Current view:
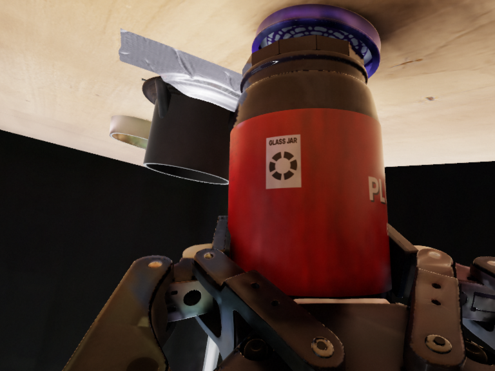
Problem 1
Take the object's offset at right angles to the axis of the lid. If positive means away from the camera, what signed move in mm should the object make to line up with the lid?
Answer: +7 mm

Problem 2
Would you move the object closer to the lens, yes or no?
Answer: No

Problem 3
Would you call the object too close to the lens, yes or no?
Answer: Yes

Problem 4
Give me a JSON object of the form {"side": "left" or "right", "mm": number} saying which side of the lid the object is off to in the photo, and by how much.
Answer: {"side": "left", "mm": 5}

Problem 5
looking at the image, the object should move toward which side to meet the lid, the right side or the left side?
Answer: the right side

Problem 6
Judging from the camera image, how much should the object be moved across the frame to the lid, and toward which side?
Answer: 5 mm toward the right

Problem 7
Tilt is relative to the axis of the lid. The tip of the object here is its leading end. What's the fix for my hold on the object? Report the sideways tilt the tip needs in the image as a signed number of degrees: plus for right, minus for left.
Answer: 10°

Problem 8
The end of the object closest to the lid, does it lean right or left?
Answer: It leans left.
